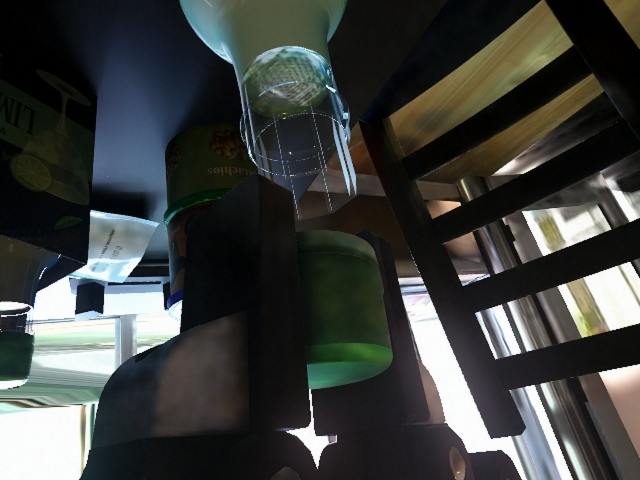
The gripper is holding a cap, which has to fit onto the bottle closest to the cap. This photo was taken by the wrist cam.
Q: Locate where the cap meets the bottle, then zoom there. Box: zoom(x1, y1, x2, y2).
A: zoom(130, 100, 510, 480)
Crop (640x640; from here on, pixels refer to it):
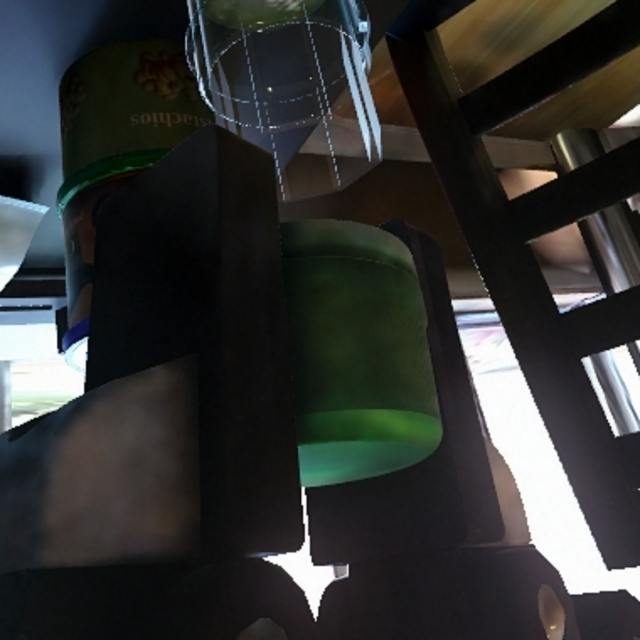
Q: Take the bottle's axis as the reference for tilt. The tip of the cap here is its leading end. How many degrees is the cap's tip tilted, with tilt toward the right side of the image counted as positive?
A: 4°
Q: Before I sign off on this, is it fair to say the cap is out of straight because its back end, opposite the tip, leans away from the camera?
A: No
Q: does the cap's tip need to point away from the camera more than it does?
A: no
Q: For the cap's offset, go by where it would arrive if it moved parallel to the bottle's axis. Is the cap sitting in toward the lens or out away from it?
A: in
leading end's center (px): (299, 277)
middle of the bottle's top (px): (305, 163)
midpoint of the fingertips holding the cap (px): (282, 214)
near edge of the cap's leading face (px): (286, 219)
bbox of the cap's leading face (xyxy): [183, 217, 412, 322]
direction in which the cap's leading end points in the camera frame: [-0.11, -0.86, 0.49]
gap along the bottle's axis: 15.5 mm
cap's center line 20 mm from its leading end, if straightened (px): (336, 461)
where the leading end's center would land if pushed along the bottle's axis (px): (276, 159)
